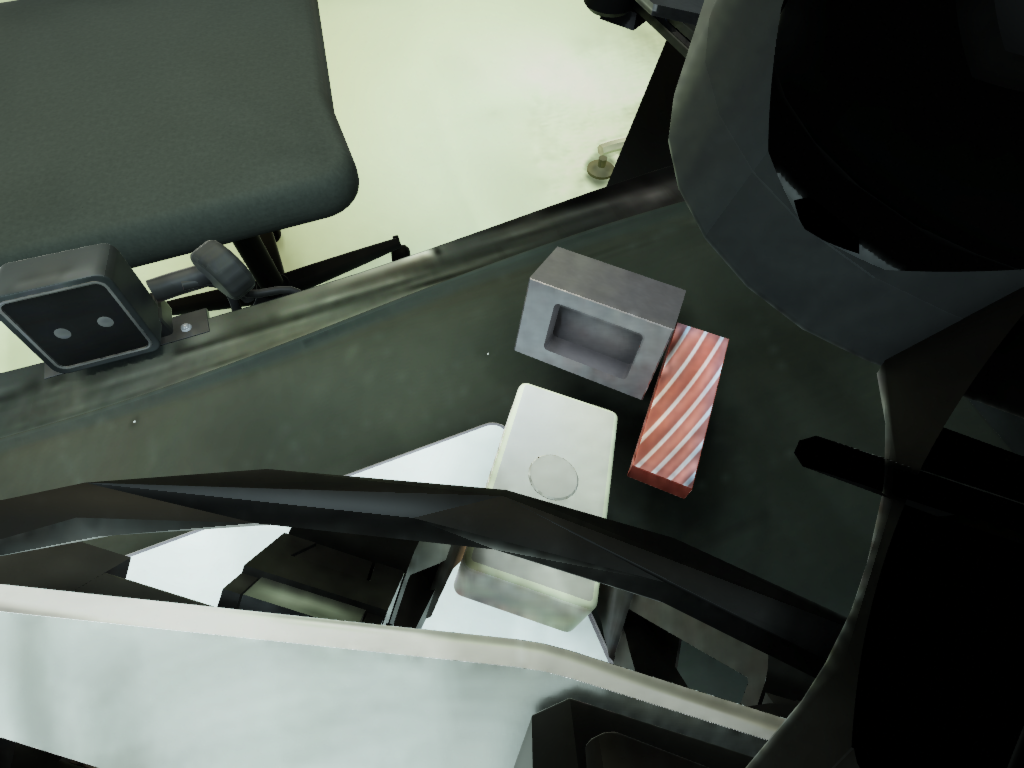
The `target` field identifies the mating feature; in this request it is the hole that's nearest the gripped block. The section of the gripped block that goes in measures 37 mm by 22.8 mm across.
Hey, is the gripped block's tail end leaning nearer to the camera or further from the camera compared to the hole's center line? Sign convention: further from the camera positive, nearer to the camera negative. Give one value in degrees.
6
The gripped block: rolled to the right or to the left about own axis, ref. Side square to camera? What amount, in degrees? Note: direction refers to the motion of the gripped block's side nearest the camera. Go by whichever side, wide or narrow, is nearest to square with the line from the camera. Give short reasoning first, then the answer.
Across its leading end, its midline runs from [516, 398] to [607, 429]
Square to the camera, that would run from [515, 402] to [609, 425]
So it's rolled about 8° to the right
Answer: right, 8°
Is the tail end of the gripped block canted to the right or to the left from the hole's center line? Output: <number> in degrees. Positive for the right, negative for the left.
10
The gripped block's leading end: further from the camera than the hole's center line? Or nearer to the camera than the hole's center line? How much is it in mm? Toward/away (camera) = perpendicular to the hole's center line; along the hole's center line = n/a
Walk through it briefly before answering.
Leading end at [562, 413], hole at [590, 342]
Gap along the axis ≈ 37.4 mm
Pushed straight in, it lands at [589, 361]
Its miss has a component of 18.2 px further from the camera
Scale that way ≈ 1.99 px/mm
Offset = 18.2 / 1.99 = 9.1 mm
Answer: further, 9.1 mm
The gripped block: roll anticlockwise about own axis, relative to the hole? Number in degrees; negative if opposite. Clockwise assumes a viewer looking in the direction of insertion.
-5
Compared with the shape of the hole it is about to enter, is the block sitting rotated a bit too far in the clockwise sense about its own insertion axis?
Yes
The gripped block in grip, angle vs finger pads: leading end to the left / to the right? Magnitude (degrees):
right, 1°
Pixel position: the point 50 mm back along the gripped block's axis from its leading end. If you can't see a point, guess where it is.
[533, 534]
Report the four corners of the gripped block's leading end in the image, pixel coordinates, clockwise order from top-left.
[523, 378], [618, 411], [597, 446], [510, 416]
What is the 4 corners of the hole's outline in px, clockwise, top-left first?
[555, 302], [644, 335], [625, 380], [542, 348]
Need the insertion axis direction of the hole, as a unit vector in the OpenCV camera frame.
[0.38, -0.55, 0.75]
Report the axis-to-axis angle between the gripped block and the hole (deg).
12°
